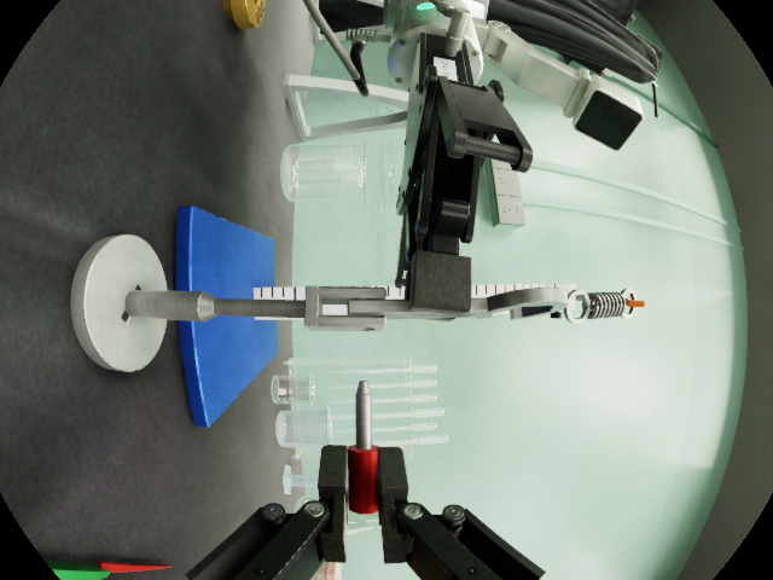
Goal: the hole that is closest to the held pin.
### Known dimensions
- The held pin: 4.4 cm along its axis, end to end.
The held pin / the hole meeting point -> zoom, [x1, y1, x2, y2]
[290, 250, 500, 460]
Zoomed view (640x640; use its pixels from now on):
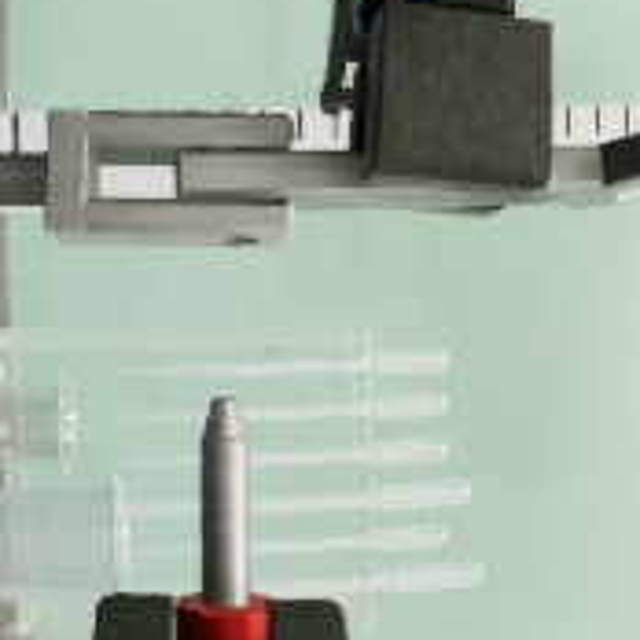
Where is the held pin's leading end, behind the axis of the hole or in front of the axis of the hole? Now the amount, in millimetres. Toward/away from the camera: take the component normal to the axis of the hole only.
Unclear from this view: probably between 9.0 mm in front and 3.0 mm behind. I'd look again from closer, or from another side.
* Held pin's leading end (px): [224, 397]
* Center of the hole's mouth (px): [226, 239]
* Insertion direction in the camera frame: [-0.01, -0.96, 0.27]
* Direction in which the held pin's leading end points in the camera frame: [0.00, -0.97, 0.25]
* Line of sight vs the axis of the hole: 81.7°
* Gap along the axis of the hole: 16.9 mm
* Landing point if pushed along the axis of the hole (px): [224, 235]
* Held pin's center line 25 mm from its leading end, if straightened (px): [227, 631]
